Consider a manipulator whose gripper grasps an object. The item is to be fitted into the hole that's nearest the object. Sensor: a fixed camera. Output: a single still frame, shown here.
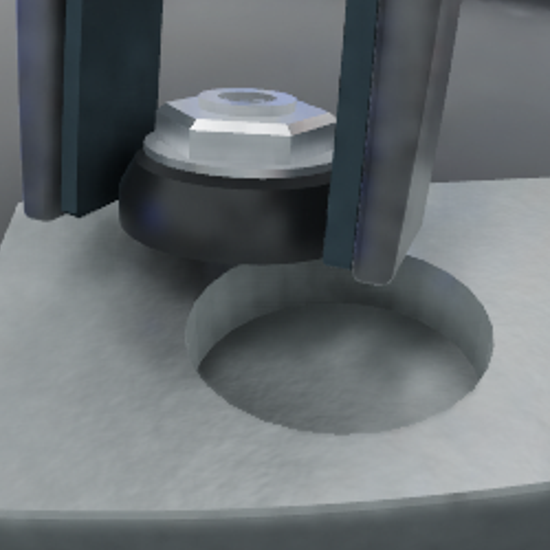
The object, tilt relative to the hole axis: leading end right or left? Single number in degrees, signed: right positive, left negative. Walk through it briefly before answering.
Leading end at [241, 219]
10 mm back along its center line: [245, 138]
If it were straight, that would be at [238, 144]
The difference has a component of 6.1 px right
At about 8.55 px/mm, that's 6.1 / 8.55 = 0.7 mm
Its top leans asin(0.7 / 10) = 4° that way, so its leading end points left
Answer: -4
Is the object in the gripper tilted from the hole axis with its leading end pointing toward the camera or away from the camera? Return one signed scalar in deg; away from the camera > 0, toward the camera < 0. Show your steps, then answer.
Leading end at [241, 219]
10 mm back along its center line: [245, 138]
If it were straight, that would be at [238, 144]
The difference has a component of 7.2 px away from the camera
At about 3.6 px/mm, that's 7.2 / 3.6 = 2.0 mm
Its top leans asin(2.0 / 10) = 12° that way, so its leading end points toward the camera
Answer: -12
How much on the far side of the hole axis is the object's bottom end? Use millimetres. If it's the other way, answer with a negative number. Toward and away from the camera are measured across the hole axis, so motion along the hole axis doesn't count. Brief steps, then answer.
Leading end at [241, 219], hole at [340, 325]
Gap along the axis ≈ 4.3 mm
Pushed straight in, it lands at [242, 249]
Its miss has a component of 76.6 px away from the camera
Scale that way ≈ 4.9 px/mm
Offset = 76.6 / 4.9 = 15.6 mm
Answer: +15.6
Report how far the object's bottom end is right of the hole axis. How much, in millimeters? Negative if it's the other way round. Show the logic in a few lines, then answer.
Leading end at [241, 219], hole at [340, 325]
Gap along the axis ≈ 4.3 mm
Pushed straight in, it lands at [242, 249]
Its miss has a component of 96.9 px left
Scale that way ≈ 8.65 px/mm
Offset = 96.9 / 8.65 = 11.2 mm
Answer: -11.2
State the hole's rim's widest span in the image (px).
308 px
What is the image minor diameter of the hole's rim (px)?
190 px
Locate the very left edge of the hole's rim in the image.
[185, 325]
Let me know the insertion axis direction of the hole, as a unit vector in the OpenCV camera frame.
[0.05, 0.89, 0.46]
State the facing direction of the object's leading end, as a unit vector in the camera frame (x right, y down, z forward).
[-0.03, 0.96, 0.28]
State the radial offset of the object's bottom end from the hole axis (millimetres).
19.2 mm
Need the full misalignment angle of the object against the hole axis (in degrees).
12°
